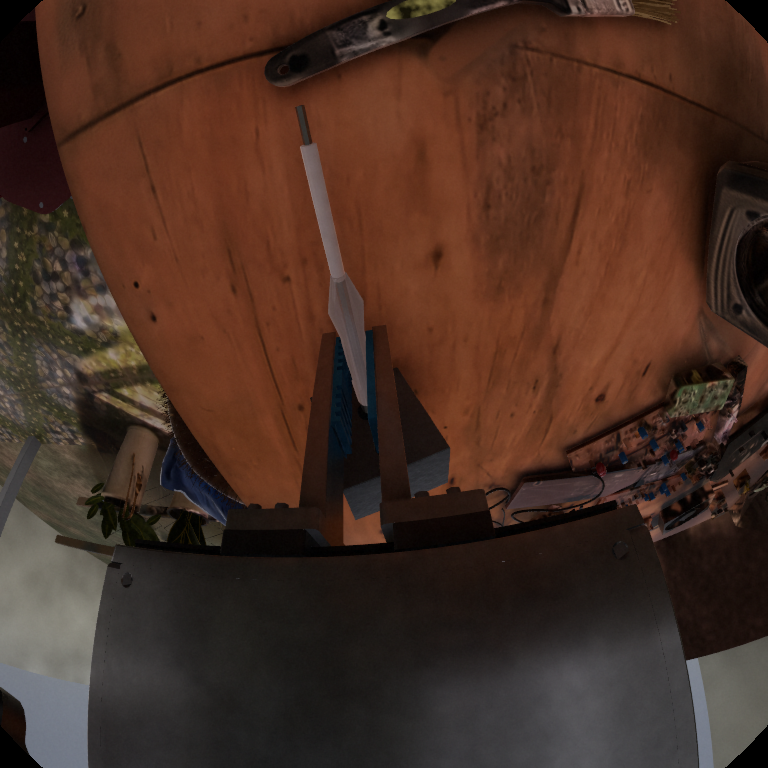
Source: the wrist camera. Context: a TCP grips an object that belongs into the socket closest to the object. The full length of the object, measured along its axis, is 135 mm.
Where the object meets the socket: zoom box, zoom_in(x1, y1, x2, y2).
zoom_in(330, 330, 440, 440)
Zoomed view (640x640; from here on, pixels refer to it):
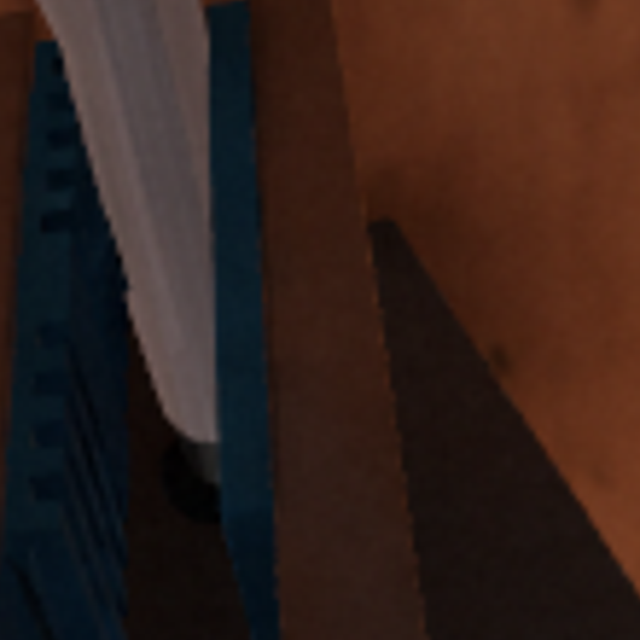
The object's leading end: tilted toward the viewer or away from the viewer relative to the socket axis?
Away
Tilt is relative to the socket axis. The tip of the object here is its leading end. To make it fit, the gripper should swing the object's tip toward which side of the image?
Left
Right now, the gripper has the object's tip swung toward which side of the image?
Right
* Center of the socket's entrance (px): (232, 467)
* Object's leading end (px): (235, 448)
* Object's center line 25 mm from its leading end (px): (187, 255)
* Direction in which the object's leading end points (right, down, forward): [0.12, 0.64, 0.76]
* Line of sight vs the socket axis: 42 deg
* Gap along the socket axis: 2.8 mm
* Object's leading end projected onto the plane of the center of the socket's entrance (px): (240, 469)
